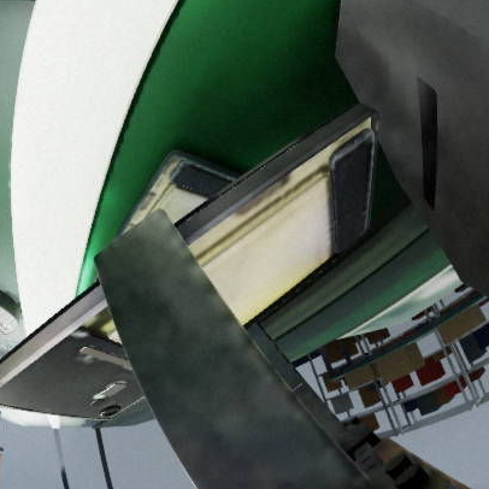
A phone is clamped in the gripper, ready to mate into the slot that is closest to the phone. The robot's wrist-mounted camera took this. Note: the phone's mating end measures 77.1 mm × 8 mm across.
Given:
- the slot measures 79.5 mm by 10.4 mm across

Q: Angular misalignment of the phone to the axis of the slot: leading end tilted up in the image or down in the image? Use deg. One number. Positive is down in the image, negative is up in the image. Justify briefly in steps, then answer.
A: Leading end at (368, 177)
50 mm back along its center line: (271, 253)
If it were straight, that would be at (262, 234)
The difference has a component of 20.3 px down in the image
At about 2.56 px/mm, that's 20.3 / 2.56 = 7.9 mm
Its rear end leans asin(7.9 / 50) = 9° that way, so its leading end points up in the image
=> -9

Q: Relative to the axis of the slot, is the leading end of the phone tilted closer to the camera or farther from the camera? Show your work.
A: If it were straight, the phone would be seen about 82° from end-on
It's seen about 60° from end-on
Its rear end leans 82 - 60 = 22° closer to the camera, so its leading end points farther from the camera
=> farther

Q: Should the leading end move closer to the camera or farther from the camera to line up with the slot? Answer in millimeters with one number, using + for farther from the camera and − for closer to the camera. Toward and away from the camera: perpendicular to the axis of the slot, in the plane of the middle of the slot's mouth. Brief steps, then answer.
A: Leading end at (368, 177), slot at (429, 158)
Gap along the axis ≈ 25.4 mm
Pushed straight in, it lands at (419, 148)
Its miss has a component of 4.1 px farther from the camera
Scale that way ≈ 0.77 px/mm
Offset = 4.1 / 0.77 = 5.3 mm
=> -5.3

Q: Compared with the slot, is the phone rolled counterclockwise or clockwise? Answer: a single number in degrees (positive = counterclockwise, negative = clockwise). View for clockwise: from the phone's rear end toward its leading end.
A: -1

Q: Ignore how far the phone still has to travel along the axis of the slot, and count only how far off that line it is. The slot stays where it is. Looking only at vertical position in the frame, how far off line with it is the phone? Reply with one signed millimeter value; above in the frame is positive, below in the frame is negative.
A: +5.3 mm

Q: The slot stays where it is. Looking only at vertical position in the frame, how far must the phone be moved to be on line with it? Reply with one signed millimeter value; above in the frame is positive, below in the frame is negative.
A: -5.3 mm
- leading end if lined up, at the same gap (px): (376, 187)
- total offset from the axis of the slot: 7.5 mm
